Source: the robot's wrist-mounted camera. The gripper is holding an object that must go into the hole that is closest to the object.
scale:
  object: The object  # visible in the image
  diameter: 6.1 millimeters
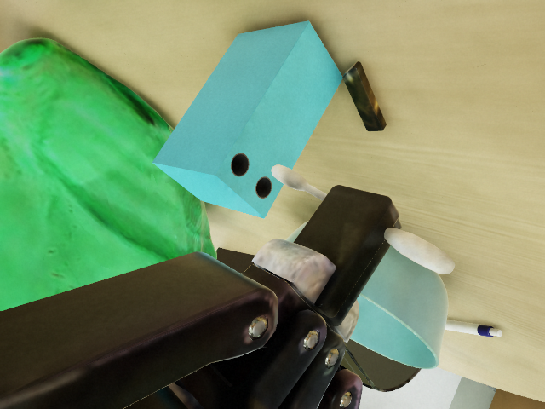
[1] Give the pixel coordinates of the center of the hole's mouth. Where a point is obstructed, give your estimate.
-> [240, 164]
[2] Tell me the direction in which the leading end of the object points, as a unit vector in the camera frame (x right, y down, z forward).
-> [-0.52, -0.36, 0.77]
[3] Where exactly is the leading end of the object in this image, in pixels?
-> [274, 169]
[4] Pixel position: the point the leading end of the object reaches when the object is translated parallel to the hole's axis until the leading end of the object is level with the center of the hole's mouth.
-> [230, 162]
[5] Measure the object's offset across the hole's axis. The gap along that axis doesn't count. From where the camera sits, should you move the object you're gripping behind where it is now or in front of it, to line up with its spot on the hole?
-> Behind
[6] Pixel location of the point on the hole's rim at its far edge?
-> [248, 166]
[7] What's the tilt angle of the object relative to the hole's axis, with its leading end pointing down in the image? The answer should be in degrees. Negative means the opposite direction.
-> -12
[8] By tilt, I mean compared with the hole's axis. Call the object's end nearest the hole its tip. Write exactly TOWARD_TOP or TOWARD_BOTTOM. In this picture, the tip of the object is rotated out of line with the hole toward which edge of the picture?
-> TOWARD_TOP
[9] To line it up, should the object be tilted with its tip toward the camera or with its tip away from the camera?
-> Tilt it 9° with its tip toward the camera.
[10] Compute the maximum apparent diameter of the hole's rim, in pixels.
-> 22
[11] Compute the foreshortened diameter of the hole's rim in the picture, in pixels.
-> 17
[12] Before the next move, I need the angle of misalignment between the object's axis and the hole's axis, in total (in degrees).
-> 15
